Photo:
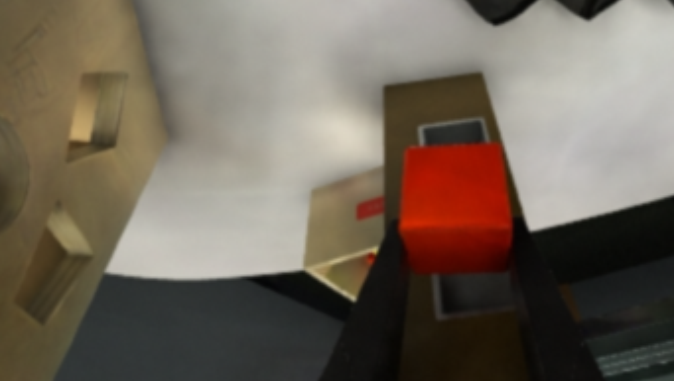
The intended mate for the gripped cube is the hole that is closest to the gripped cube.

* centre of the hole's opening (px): (476, 268)
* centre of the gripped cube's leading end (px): (458, 231)
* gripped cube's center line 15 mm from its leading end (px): (456, 207)
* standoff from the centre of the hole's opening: 30.7 mm
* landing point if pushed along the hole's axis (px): (463, 270)
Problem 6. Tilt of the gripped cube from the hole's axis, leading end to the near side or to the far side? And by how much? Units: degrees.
0.2° to the near side
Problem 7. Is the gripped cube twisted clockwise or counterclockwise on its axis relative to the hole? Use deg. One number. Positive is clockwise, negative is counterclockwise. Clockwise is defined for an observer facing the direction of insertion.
6.4
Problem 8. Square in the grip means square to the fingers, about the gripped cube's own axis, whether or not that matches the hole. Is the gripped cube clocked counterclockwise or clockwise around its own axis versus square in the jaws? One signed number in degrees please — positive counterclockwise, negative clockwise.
0.3
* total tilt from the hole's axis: 0.2°
